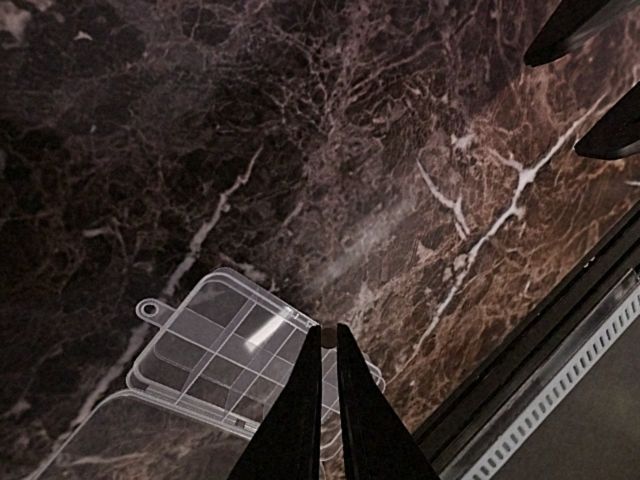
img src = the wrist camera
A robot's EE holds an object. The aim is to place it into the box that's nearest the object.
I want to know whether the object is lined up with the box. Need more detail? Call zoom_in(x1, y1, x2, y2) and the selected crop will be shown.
zoom_in(210, 240, 440, 470)
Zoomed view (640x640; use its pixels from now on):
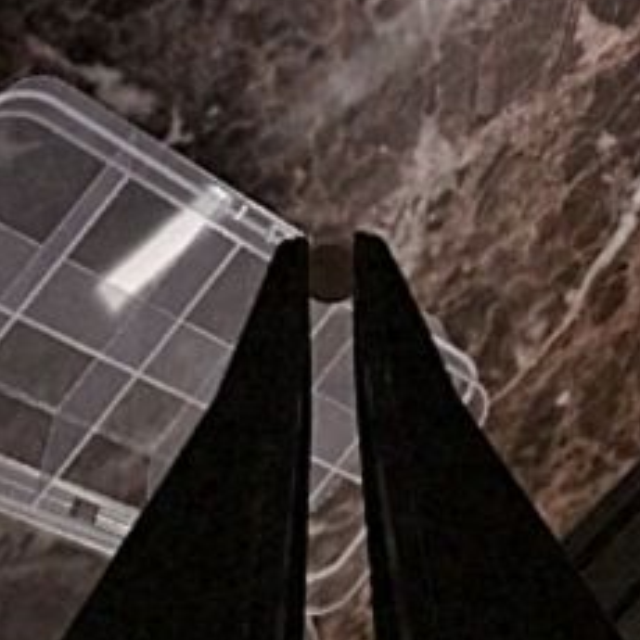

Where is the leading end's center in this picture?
[329, 259]

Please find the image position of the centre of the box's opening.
[242, 336]

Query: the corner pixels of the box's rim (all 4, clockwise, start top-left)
[242, 244], [336, 301], [242, 422], [140, 373]

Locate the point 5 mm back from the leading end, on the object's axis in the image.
[330, 277]

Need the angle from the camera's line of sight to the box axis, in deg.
42

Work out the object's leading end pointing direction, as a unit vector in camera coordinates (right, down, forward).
[0.03, -0.14, 0.99]

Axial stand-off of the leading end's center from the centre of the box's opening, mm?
3.3 mm

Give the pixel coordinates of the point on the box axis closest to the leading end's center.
[244, 349]

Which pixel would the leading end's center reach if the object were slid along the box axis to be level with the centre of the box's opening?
[325, 248]

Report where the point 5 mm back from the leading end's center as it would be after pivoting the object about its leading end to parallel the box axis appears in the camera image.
[337, 277]

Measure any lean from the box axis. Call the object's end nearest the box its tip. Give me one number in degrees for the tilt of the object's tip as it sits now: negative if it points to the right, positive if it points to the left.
-15°

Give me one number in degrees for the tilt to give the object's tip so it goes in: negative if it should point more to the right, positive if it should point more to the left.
+15°

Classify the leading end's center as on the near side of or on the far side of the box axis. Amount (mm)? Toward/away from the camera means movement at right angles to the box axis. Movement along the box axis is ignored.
11.4 mm to the near side
